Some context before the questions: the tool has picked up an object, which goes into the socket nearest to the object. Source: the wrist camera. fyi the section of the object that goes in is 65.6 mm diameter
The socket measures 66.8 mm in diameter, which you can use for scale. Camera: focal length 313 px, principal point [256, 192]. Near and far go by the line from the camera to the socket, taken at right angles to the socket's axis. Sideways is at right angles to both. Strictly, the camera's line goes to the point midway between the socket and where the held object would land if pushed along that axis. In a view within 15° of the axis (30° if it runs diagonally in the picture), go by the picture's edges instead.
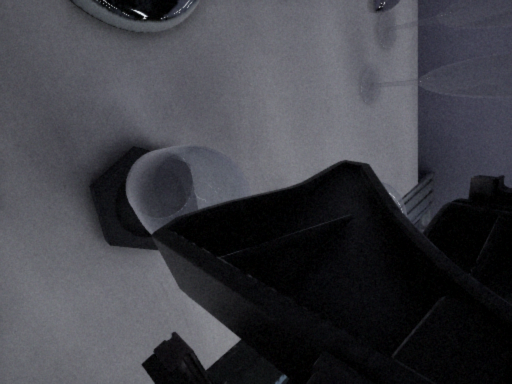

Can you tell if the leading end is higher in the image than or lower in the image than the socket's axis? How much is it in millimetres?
Higher, 17.3 mm
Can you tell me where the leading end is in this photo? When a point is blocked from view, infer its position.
[162, 185]
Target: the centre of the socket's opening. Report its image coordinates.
[152, 202]
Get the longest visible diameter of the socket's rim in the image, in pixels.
75 px
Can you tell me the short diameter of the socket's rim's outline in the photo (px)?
67 px
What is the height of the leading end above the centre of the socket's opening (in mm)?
16.4 mm
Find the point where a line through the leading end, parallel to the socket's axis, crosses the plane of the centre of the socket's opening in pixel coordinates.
[154, 182]
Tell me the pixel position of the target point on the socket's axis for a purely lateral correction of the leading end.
[160, 206]
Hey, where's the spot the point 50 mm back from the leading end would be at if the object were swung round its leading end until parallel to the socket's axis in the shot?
[190, 196]
